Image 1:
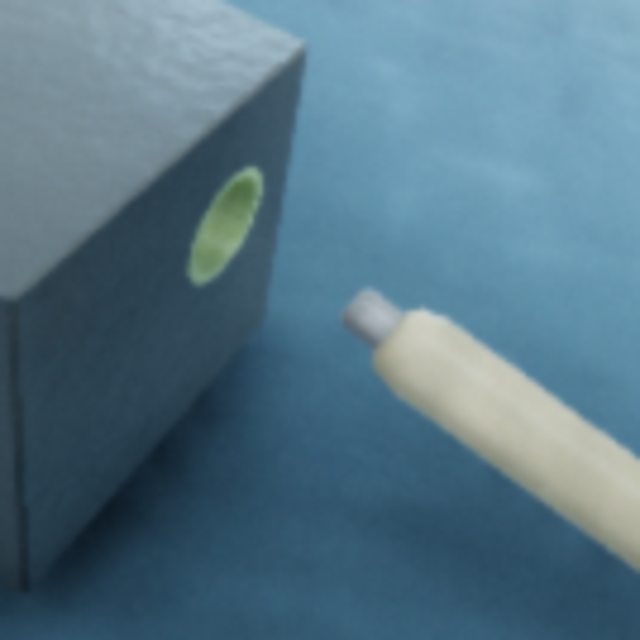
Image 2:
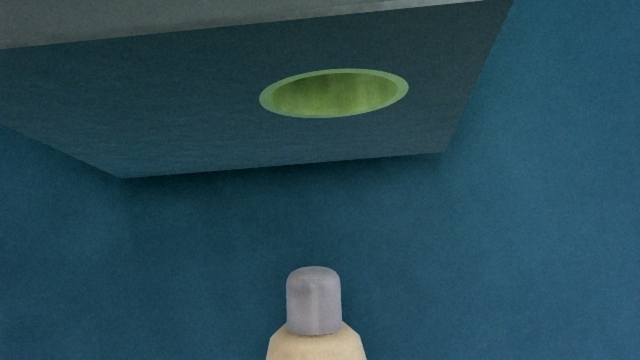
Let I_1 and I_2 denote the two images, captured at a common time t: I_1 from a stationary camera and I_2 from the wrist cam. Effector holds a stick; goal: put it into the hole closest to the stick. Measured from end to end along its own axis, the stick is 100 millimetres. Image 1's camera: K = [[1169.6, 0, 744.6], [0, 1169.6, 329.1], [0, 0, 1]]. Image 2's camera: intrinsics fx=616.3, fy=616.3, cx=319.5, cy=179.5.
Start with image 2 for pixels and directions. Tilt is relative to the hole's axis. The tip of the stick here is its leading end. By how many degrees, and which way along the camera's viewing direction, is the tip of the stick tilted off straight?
14° toward the camera

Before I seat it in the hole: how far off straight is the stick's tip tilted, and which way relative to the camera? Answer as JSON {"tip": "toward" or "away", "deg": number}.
{"tip": "toward", "deg": 14}

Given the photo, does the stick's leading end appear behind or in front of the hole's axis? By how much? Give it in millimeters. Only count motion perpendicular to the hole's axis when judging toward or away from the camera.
0.2 mm in front

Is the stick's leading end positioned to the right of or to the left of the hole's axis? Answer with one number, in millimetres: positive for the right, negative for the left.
-3.8

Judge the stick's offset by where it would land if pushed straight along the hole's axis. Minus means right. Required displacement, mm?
-3.8 mm

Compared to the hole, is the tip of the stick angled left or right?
Right.

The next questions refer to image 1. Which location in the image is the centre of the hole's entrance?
(226, 226)

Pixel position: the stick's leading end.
(350, 302)

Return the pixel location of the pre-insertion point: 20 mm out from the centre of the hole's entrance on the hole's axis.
(359, 287)

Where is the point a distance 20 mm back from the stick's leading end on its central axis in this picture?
(468, 389)

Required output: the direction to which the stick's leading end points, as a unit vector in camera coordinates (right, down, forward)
[-0.77, -0.61, -0.20]

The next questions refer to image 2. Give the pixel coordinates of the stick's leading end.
(312, 269)

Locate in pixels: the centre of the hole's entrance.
(333, 96)

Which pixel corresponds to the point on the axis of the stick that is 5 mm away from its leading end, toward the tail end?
(314, 312)

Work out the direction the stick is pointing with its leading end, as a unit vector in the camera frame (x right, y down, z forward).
[-0.03, -1.00, -0.06]

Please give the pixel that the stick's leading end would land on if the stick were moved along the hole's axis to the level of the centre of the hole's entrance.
(302, 97)

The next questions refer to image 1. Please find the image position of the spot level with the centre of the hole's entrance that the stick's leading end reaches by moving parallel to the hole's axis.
(211, 238)
